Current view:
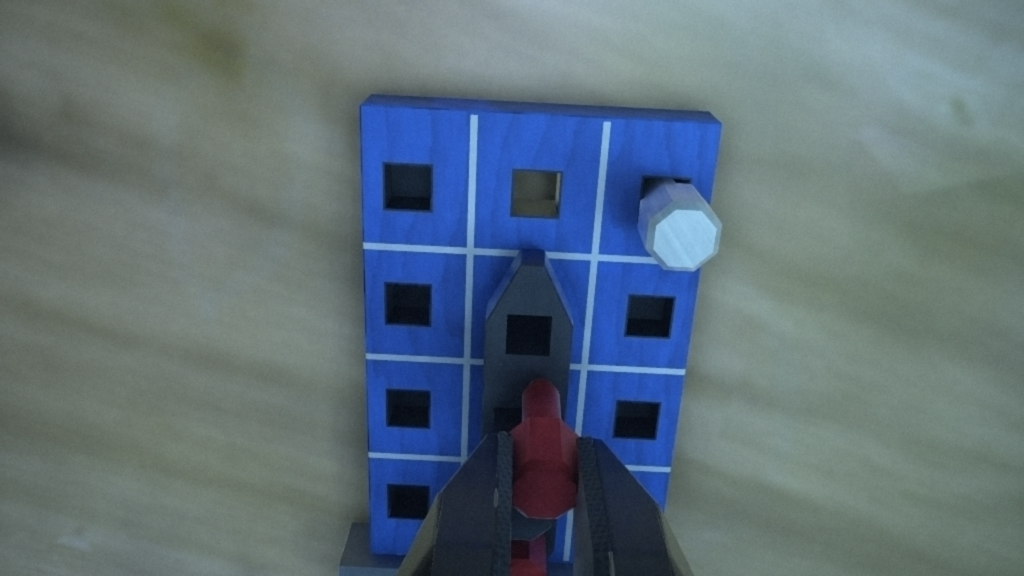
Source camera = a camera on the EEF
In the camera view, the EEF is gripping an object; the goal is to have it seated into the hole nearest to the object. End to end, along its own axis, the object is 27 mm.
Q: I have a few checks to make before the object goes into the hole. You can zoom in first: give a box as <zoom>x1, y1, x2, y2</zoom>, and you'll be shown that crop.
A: <zoom>380, 300, 640, 560</zoom>
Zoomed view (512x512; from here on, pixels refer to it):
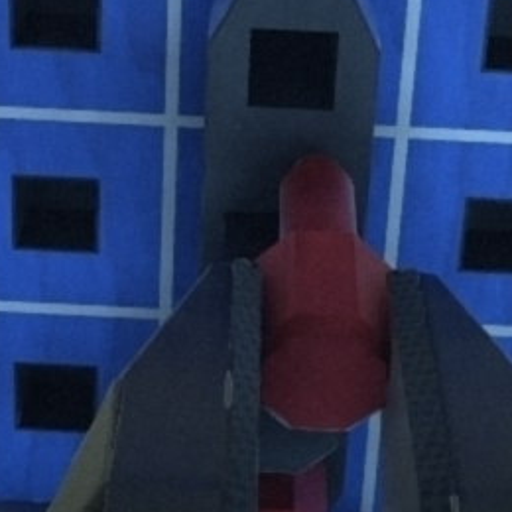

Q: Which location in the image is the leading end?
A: (315, 172)

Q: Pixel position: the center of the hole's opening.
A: (292, 69)

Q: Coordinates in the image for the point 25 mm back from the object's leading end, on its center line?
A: (322, 364)

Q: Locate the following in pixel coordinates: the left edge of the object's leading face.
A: (286, 172)

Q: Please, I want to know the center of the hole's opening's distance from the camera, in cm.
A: 14.0 cm

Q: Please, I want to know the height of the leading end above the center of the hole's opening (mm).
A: 1.5 mm

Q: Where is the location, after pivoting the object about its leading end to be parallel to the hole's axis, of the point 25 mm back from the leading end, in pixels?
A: (321, 343)

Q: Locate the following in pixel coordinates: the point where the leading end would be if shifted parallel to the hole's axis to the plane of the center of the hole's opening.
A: (315, 163)

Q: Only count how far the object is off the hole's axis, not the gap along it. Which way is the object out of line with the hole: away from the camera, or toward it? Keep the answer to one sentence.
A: It is out of line away from the camera.

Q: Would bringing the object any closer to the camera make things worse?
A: No

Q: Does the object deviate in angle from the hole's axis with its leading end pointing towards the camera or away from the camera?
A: Towards

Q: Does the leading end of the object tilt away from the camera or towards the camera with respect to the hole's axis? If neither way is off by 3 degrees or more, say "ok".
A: Towards
